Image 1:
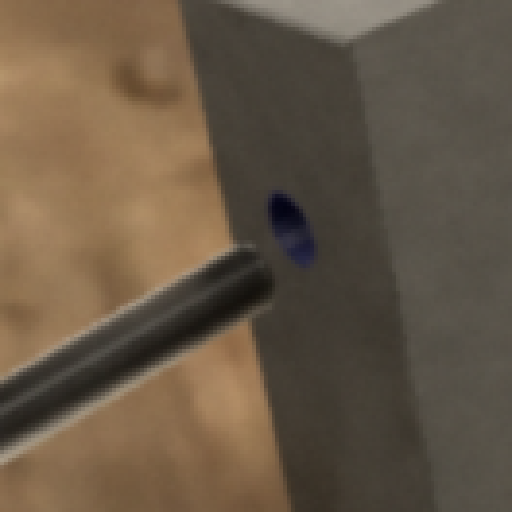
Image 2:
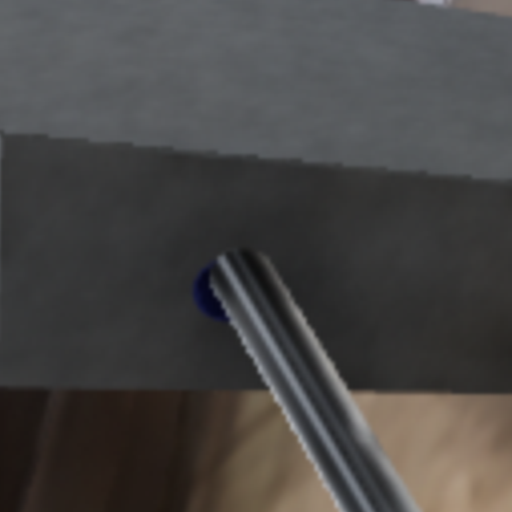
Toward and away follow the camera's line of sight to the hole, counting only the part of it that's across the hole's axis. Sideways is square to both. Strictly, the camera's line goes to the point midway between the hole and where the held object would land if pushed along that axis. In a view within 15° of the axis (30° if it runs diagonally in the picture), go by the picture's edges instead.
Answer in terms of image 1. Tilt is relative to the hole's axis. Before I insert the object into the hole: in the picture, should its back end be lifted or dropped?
Lifted
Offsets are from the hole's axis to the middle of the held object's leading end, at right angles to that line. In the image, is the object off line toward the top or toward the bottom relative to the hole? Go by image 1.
Toward the bottom
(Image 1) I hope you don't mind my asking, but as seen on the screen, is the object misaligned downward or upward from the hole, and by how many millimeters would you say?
Downward, 2.3 mm
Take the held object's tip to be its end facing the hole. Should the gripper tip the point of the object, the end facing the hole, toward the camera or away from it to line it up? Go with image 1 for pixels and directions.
Away from it
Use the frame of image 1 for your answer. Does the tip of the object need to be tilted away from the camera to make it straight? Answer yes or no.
yes
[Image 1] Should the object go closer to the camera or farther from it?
Farther
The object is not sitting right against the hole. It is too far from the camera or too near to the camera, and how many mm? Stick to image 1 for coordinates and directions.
Too near to the camera, by 6.9 mm.
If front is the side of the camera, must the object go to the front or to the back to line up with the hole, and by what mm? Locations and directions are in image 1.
To the back, 6.9 mm.
